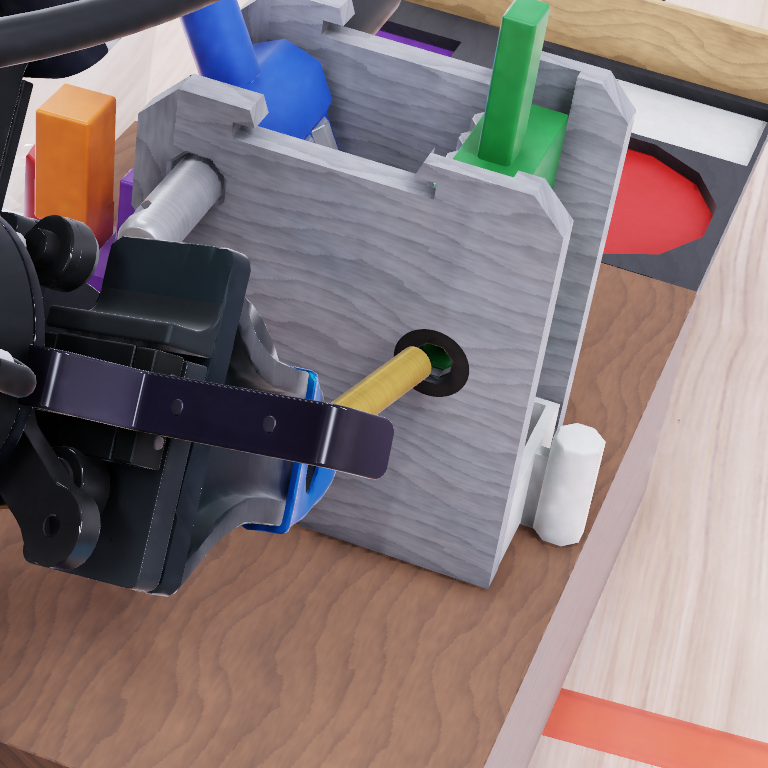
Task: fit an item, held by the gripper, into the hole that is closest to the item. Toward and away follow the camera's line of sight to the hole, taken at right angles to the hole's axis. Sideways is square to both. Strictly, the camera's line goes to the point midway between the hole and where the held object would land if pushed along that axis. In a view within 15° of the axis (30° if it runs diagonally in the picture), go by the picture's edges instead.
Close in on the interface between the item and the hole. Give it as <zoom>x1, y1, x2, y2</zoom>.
<zoom>330, 320, 500, 490</zoom>
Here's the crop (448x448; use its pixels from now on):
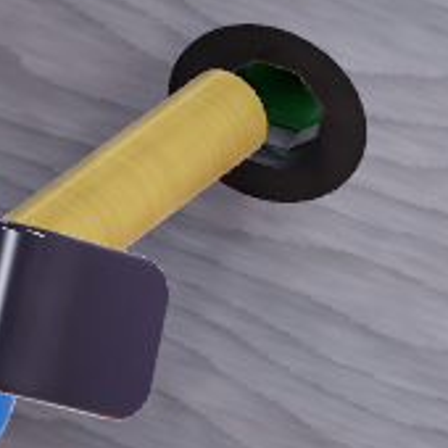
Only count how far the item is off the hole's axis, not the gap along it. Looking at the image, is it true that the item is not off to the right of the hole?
Yes
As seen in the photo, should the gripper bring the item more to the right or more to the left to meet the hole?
It should bring it more to the right.
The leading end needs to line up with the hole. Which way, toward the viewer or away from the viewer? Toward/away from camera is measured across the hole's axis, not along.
Away
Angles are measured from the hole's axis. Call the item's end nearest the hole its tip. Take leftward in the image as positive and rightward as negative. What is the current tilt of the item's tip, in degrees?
-14°
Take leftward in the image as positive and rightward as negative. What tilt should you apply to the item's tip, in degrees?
14°
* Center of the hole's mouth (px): (268, 113)
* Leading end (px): (232, 109)
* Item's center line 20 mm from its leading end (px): (92, 212)
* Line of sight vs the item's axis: 46°
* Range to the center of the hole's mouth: 49.6 cm
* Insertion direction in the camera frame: [0.35, -0.53, 0.77]
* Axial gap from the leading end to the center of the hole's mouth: 5.6 mm
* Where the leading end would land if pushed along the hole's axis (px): (255, 75)
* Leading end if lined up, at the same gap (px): (246, 147)
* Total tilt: 15°
